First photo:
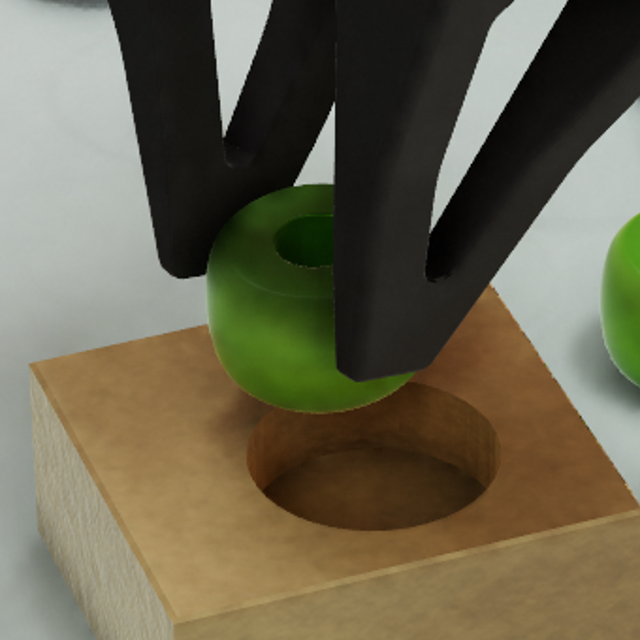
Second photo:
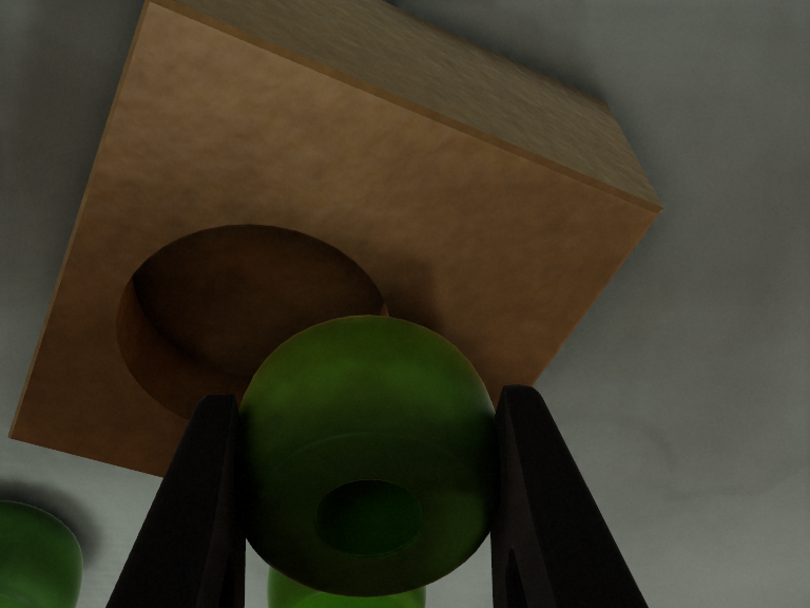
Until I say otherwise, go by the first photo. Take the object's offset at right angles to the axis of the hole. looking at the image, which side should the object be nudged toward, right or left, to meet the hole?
right

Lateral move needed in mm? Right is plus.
6 mm

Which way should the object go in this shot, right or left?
It should go right.

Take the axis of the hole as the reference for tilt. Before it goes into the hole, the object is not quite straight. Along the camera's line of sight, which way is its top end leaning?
Toward the camera

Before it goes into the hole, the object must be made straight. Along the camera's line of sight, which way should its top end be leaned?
Away from the camera

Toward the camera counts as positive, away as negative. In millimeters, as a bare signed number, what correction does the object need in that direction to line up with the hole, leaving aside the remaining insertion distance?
12

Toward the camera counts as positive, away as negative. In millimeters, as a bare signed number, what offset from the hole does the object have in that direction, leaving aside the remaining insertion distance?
-12

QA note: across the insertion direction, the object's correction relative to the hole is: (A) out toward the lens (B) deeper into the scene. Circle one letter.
A

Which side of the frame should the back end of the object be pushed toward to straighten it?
Right

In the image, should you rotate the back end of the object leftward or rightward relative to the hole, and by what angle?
Rightward, 2°
